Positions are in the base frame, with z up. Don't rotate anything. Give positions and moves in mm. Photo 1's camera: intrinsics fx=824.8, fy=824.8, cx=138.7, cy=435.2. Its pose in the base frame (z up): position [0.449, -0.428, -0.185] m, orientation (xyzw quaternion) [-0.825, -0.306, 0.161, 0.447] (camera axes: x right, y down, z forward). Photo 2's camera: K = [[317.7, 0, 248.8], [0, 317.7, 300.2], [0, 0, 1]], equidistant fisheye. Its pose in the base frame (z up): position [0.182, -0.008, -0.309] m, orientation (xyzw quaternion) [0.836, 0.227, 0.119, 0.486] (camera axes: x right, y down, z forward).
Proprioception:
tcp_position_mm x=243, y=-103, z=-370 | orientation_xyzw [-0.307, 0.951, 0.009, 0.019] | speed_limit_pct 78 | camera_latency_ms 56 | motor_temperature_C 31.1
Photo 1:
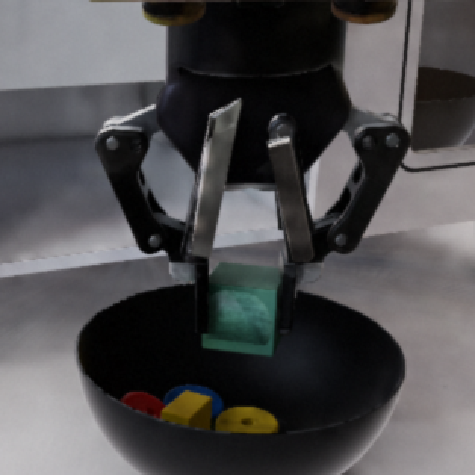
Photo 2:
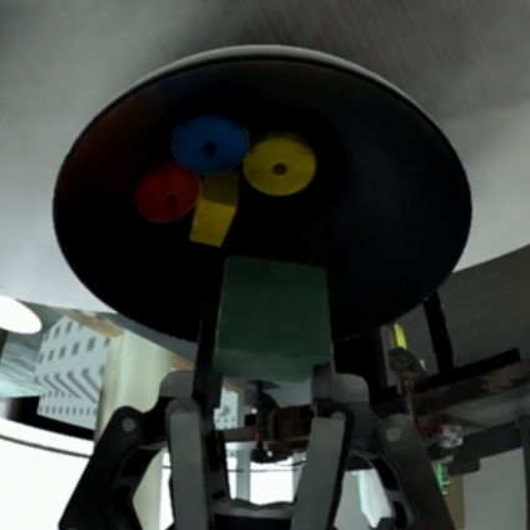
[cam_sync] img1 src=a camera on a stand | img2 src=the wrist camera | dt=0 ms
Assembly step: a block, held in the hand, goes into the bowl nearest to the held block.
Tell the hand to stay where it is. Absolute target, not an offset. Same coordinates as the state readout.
x=243, y=-103, z=-370
